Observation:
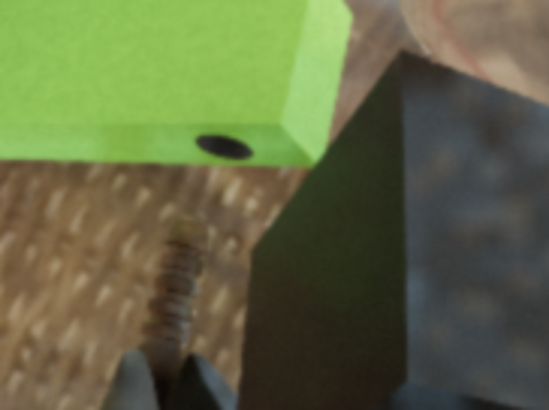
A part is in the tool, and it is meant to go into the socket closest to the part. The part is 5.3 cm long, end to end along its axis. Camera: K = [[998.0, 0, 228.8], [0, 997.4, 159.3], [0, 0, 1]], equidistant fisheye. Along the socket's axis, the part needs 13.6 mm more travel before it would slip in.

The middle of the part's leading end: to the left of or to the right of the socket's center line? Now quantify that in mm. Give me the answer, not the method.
Left, 2.5 mm

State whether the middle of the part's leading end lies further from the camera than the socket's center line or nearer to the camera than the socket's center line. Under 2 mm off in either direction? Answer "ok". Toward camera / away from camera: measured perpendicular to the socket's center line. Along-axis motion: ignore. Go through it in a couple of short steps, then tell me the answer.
Leading end at (192, 223), socket at (224, 147)
Gap along the axis ≈ 13.6 mm
Pushed straight in, it lands at (207, 160)
Its miss has a component of 16.9 px further from the camera
Scale that way ≈ 1.77 px/mm
Offset = 16.9 / 1.77 = 9.5 mm
Final answer: Further

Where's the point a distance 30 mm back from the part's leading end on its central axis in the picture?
(156, 370)

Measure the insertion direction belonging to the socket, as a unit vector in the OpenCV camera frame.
[0.22, -0.91, 0.35]

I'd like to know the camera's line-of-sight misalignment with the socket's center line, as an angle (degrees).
69 degrees

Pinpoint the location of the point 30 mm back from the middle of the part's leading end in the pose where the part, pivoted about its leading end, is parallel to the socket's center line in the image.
(155, 368)

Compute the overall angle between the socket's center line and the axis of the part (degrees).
5 degrees
